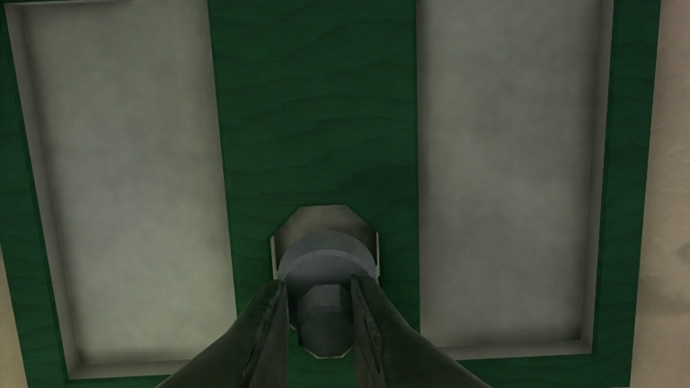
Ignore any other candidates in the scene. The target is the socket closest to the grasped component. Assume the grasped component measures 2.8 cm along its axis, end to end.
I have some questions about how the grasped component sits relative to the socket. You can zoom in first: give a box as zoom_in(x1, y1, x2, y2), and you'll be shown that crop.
zoom_in(180, 158, 410, 388)
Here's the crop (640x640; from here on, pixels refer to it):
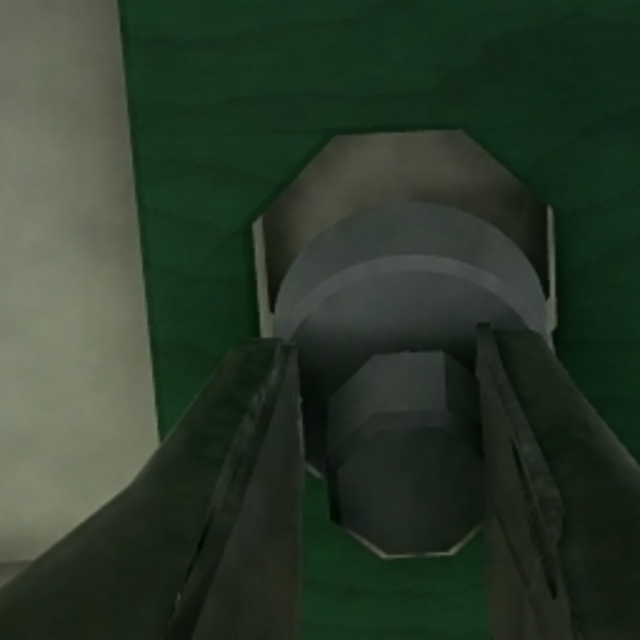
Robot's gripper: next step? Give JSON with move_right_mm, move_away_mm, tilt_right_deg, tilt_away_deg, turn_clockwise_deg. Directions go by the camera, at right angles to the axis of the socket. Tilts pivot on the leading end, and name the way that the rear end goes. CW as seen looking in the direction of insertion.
{"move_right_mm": -0.6, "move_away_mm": -3.1, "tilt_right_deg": -1, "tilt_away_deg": -8, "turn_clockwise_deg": 0}
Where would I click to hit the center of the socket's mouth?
(405, 279)
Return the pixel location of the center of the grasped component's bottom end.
(410, 320)
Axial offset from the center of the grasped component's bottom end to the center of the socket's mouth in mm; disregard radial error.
3 mm
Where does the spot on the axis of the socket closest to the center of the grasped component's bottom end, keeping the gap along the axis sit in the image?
(405, 289)
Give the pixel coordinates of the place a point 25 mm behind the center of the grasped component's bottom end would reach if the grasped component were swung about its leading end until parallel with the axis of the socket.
(409, 434)
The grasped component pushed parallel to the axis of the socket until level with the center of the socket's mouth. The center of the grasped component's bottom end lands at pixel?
(411, 309)
